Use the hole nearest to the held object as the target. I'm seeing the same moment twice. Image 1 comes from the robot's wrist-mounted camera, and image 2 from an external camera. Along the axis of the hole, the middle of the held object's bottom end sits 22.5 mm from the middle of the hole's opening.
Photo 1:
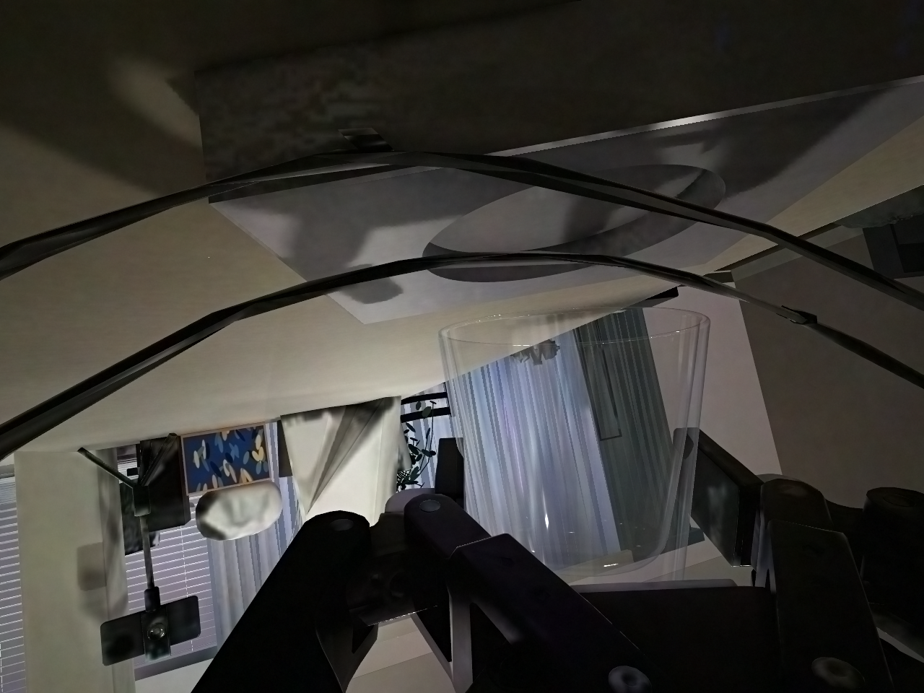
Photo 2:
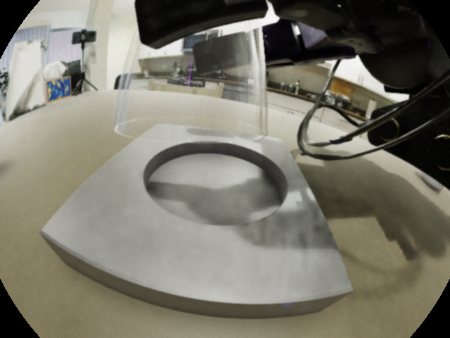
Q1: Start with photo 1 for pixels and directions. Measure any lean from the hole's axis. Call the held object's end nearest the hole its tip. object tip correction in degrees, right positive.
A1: -8.6

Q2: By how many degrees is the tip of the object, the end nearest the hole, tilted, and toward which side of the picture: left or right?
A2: 8.6° to the right

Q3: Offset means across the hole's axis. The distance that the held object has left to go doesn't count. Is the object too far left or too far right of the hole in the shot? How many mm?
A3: Left, 4.9 mm

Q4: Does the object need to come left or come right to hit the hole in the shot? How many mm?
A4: Right, 4.9 mm

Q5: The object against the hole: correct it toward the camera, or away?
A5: toward the camera

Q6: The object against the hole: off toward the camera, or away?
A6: away
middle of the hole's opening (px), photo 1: (566, 237)
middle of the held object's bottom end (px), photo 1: (566, 329)
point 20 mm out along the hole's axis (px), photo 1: (581, 309)
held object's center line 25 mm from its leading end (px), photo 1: (571, 416)
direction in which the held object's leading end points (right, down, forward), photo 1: [-0.03, -0.99, 0.11]
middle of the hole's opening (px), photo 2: (217, 169)
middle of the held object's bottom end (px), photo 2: (190, 124)
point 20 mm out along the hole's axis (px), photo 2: (220, 134)
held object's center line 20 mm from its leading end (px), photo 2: (193, 84)
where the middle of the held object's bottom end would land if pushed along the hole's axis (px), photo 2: (189, 163)
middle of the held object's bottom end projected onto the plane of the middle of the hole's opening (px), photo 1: (552, 256)
